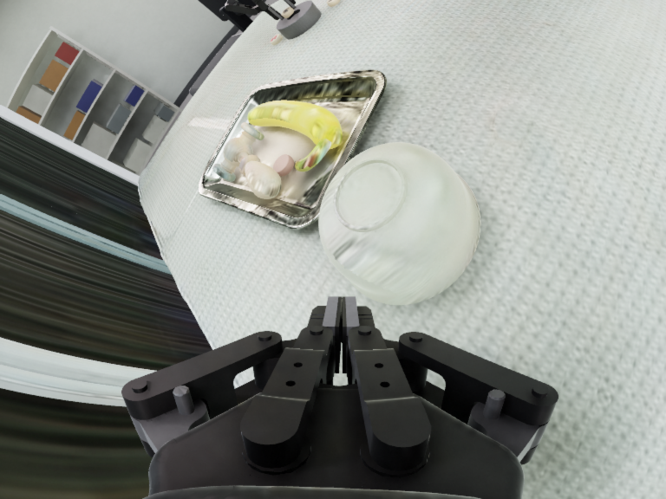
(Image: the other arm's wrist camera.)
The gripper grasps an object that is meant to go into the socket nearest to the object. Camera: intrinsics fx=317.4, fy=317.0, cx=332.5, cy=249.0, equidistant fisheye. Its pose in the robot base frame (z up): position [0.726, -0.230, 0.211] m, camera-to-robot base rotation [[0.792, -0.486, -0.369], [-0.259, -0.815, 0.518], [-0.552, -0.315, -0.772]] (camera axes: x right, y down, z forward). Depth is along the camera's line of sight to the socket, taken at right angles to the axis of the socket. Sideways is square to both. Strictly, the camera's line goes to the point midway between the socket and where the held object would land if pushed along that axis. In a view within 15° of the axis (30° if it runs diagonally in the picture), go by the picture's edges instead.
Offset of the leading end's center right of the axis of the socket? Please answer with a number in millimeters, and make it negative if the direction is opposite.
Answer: -5
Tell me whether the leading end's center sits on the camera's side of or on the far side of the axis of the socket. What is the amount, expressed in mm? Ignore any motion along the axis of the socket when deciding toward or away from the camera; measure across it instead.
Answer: Unclear from this view: probably between 14 mm to the camera's side and 14 mm to the far side. A closer look or another angle would help.
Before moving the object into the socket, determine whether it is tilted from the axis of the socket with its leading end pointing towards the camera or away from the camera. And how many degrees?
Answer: Away, 2°
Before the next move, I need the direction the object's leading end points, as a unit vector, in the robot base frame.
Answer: [0.09, 0.04, -1.00]
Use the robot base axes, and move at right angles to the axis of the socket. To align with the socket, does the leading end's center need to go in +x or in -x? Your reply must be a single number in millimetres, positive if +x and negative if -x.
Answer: 5
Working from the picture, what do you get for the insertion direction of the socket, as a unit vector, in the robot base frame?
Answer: [0.00, 0.00, -1.00]
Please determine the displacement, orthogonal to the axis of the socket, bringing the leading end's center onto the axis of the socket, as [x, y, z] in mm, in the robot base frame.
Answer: [4.9, -3.9, 0.0]
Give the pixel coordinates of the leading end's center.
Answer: [289, 14]
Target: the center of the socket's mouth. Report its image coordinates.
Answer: [293, 14]
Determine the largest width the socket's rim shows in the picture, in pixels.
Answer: 16 px
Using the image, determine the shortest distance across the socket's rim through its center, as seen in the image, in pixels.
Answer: 4 px
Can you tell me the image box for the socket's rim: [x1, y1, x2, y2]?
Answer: [287, 9, 300, 19]
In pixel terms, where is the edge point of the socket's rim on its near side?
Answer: [295, 16]
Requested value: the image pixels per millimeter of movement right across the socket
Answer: 0.5
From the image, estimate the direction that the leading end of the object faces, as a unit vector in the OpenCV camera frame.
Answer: [0.61, 0.24, 0.76]
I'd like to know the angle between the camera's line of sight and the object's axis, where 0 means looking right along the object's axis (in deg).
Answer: 71°
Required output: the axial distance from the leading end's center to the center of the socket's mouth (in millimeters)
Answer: 4 mm
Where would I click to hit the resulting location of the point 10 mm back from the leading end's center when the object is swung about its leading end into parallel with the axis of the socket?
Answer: [286, 10]
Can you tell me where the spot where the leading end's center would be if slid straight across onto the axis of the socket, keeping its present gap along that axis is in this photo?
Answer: [292, 13]
